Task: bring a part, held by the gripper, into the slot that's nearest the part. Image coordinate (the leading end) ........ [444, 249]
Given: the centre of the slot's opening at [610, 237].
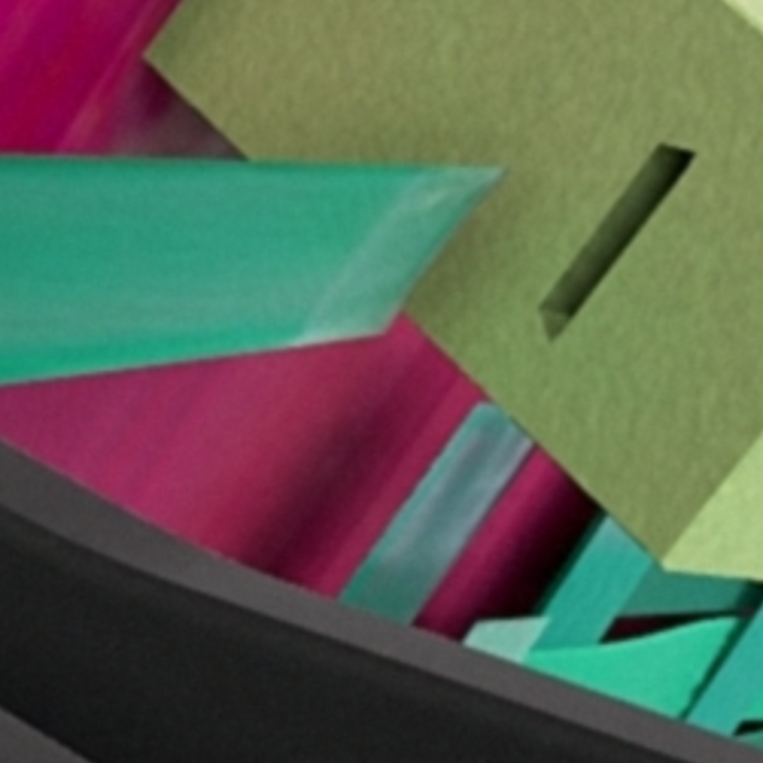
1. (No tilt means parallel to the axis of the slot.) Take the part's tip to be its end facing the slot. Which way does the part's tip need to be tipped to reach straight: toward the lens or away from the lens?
Toward the lens, by 14°.
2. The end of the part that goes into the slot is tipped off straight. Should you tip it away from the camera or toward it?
toward
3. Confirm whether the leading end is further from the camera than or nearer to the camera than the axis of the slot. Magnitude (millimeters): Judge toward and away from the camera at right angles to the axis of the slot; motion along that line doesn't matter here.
12 mm further
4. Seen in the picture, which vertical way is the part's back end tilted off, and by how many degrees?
Down, 5°
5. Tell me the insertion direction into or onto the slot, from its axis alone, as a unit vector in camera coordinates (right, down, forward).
[0.47, 0.14, 0.87]
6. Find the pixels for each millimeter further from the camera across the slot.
12.4
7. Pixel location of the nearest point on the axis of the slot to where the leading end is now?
[594, 233]
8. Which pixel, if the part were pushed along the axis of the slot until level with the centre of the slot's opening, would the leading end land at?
[461, 253]
